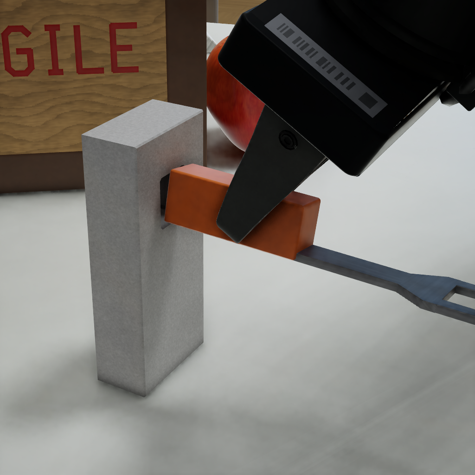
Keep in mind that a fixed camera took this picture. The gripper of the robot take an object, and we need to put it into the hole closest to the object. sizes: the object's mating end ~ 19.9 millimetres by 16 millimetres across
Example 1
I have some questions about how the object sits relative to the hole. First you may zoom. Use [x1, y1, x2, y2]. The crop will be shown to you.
[150, 40, 430, 320]
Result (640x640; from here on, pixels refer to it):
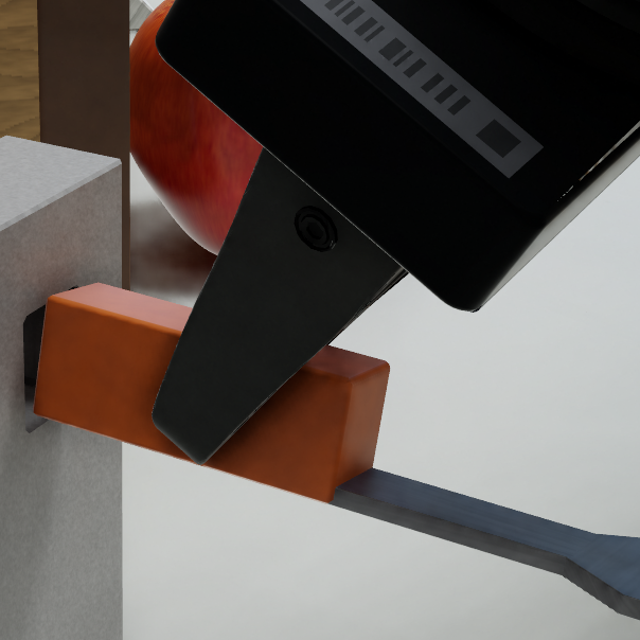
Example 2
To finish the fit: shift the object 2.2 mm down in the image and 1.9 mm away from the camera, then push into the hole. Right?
No. Twist the object 12° counterclockwise, as seen from its back end. Then make that move, and slide it straight in.
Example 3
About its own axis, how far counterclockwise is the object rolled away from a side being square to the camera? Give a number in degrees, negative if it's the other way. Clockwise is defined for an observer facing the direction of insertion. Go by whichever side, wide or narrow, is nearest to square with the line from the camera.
18
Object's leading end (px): (62, 347)
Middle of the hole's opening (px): (53, 358)
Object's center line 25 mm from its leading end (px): (199, 386)
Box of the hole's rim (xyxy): [22, 282, 81, 436]
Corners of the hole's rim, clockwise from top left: (22, 318), (80, 282), (81, 396), (25, 436)
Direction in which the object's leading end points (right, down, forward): [-0.87, -0.27, 0.41]
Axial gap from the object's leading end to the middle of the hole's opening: 2.3 mm
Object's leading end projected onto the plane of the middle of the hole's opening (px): (50, 343)
